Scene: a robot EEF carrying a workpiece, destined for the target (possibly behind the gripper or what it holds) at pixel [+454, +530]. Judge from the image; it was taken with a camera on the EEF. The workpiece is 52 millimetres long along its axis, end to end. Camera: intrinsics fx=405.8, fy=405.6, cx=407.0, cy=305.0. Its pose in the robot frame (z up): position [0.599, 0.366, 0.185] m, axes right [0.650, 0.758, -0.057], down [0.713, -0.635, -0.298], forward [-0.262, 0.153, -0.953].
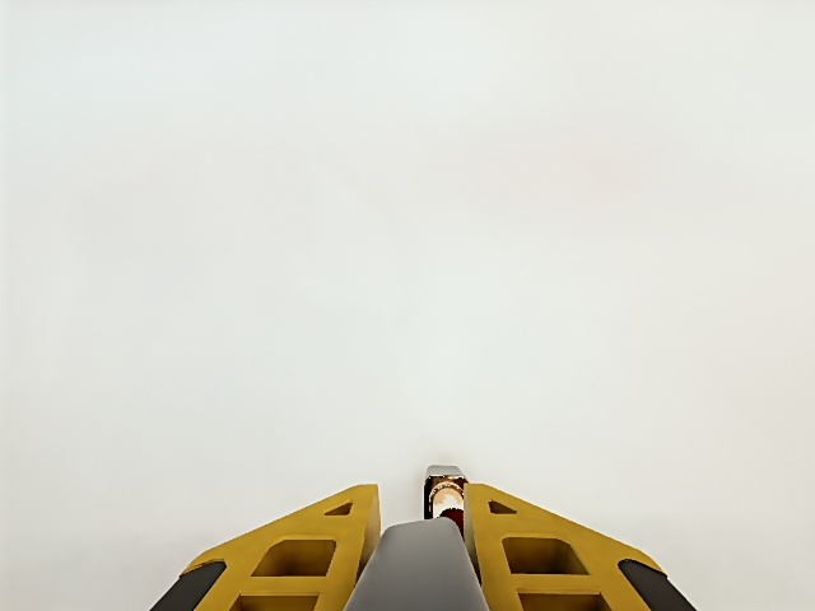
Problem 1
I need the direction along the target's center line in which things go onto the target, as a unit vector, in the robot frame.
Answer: [0.00, 0.00, -1.00]
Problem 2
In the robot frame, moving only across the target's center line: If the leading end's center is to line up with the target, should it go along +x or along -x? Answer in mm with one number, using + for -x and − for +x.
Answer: -2.4
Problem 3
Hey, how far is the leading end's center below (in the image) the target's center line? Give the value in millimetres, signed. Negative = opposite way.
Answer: 2.3
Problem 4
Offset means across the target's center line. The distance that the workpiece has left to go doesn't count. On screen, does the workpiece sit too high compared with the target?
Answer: No
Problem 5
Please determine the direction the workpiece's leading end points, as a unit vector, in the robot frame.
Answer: [0.02, -0.03, -1.00]
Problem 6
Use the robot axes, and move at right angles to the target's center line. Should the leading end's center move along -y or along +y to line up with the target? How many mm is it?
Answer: 6.3 mm +y
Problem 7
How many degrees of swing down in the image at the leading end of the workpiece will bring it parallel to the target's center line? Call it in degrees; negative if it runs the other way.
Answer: -2
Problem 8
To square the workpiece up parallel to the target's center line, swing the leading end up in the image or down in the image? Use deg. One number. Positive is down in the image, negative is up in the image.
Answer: -2
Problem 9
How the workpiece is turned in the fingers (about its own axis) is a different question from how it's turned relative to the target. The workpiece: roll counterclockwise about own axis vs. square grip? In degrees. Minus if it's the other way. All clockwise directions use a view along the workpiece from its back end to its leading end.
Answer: 9
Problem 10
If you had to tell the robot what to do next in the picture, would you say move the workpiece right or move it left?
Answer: I'd say move it right.
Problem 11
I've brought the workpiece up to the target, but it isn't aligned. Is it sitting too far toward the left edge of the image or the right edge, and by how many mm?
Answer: The left edge, 6.3 mm
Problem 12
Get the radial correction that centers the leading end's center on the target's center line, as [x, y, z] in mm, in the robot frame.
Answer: [2.4, 6.3, 0.0]
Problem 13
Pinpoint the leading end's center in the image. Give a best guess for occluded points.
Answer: (424,566)
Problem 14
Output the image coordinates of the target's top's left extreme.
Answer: (433,529)
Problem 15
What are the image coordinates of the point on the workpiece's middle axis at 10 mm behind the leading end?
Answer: (423,584)
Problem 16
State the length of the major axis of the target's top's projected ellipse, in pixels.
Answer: 47
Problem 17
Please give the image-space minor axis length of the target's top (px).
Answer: 41
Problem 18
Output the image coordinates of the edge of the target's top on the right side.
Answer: (475,530)
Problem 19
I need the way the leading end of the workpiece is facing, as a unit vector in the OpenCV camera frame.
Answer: [0.05, 0.33, 0.94]
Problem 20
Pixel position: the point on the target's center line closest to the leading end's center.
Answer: (459,552)
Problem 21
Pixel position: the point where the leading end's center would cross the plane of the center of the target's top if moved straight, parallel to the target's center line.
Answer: (425,541)
